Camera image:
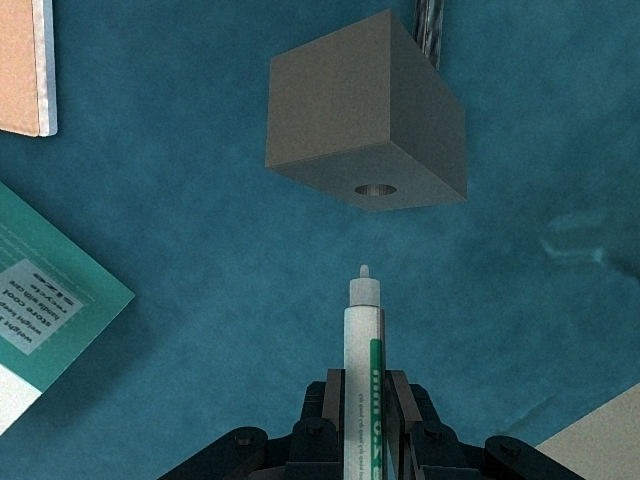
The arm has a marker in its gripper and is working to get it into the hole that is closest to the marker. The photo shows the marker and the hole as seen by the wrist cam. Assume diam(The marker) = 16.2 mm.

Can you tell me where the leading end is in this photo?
(364, 264)

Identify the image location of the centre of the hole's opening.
(375, 190)

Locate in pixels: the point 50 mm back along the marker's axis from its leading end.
(364, 391)

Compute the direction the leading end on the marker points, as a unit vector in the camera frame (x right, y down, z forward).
[0.03, -0.94, 0.35]

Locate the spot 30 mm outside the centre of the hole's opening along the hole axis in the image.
(374, 262)

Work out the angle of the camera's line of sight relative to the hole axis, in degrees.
74°

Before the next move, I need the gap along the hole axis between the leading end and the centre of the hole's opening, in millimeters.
30.3 mm

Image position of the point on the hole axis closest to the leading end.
(374, 263)

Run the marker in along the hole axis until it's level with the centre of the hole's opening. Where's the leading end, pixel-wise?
(365, 195)

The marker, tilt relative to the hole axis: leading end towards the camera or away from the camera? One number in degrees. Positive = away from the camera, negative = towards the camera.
12

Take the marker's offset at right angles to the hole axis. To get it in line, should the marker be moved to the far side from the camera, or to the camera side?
To the camera side, 7.6 mm.

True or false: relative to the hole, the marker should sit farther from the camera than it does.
False

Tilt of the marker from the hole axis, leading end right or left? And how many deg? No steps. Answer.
Left, 1°

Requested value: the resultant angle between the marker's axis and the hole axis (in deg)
12°

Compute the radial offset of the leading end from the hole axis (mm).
8.7 mm
